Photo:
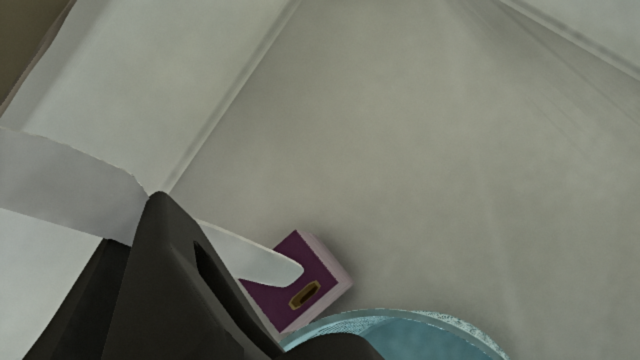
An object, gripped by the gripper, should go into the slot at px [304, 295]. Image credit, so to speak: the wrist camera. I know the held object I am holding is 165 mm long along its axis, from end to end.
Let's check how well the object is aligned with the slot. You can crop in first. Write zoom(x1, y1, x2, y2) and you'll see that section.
zoom(250, 230, 370, 350)
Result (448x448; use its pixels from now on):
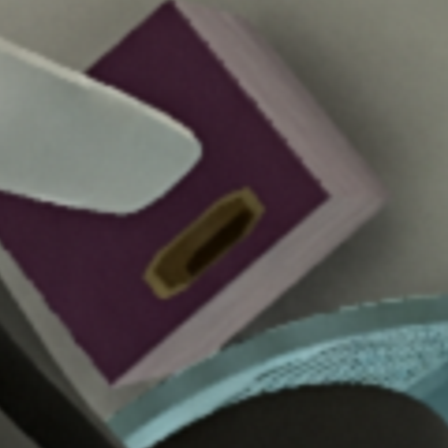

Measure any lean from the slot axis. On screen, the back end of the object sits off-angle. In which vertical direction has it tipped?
Up

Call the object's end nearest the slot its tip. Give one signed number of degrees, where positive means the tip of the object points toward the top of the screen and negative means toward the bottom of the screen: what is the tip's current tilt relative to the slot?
-7

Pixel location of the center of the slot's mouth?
(204, 243)

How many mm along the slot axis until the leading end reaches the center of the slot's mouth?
Hard to tell from nearly end-on: probably 24 to 53 mm. A look from the side would settle it.

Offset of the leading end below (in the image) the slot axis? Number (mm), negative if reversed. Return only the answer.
-6.3

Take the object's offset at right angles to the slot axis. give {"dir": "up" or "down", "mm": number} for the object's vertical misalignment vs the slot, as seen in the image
{"dir": "up", "mm": 6.3}

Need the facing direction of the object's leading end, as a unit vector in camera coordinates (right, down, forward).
[0.34, 0.26, 0.90]

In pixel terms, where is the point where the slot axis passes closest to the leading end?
(112, 248)

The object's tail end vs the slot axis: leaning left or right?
Left

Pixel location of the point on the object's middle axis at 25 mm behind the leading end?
(50, 133)

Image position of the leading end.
(168, 176)

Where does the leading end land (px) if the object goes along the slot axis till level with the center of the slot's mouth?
(253, 179)
